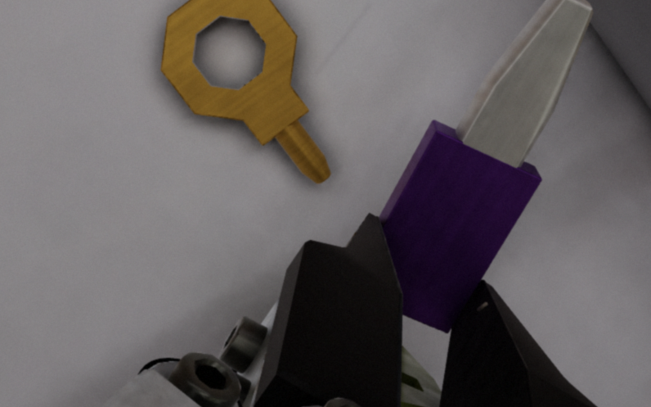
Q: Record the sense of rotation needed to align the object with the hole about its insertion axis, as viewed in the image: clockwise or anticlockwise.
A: clockwise

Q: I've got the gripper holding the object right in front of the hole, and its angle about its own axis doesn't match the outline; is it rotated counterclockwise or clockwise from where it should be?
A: It's rotated 3° counterclockwise from where it should be.

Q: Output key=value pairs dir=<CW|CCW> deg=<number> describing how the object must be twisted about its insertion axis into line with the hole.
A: dir=CW deg=3

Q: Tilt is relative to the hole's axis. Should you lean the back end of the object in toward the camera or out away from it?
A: away

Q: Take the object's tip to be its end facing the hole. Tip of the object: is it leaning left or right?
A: Left.

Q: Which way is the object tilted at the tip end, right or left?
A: Left

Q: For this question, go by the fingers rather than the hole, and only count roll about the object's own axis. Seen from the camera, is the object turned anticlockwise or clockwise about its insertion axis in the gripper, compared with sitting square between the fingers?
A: Anticlockwise

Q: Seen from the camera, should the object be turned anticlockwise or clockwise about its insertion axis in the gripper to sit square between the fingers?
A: Clockwise

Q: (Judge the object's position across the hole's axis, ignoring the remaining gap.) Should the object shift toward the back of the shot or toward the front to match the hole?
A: Toward the front
